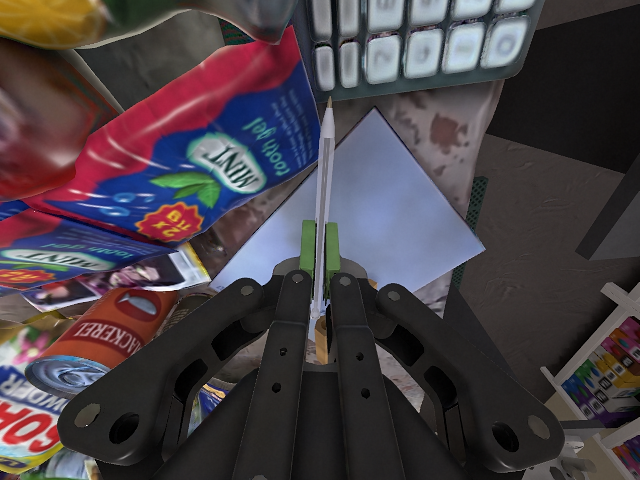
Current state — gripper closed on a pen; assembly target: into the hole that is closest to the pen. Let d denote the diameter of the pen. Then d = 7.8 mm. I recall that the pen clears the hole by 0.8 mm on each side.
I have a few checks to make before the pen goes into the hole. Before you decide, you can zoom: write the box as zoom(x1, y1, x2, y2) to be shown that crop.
zoom(270, 240, 370, 340)
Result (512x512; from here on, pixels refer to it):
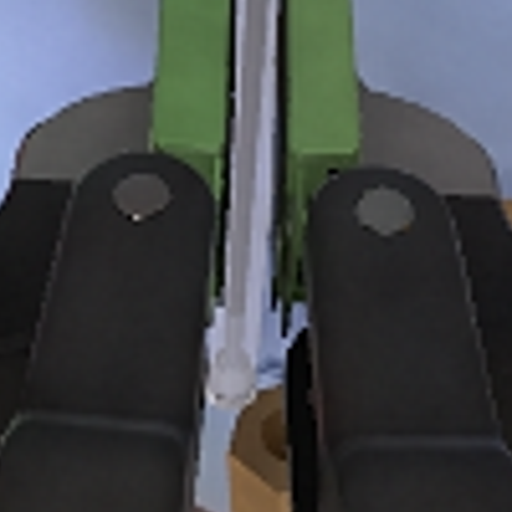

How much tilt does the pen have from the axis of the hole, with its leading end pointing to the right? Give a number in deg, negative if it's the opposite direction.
-5

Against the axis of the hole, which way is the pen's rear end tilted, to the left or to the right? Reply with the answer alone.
right

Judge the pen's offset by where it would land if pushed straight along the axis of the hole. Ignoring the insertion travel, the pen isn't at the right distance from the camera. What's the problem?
It's too far from the camera.

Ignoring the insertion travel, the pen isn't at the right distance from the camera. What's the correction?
Bring it closer to the camera.

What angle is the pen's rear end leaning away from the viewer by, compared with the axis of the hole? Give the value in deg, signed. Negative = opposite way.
0

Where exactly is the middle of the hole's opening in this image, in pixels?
[293, 432]

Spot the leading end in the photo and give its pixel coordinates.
[230, 390]

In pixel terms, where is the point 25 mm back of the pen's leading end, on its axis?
[238, 273]

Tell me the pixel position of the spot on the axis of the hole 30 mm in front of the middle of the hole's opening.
[289, 293]

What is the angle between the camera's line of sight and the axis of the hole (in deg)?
35

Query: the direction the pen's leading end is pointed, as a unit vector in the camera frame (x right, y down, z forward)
[-0.06, 0.83, 0.56]

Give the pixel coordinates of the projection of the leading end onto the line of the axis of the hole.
[292, 414]

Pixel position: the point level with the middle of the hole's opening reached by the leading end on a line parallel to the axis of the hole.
[231, 408]

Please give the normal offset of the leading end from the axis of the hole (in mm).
10.1

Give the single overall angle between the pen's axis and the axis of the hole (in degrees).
5
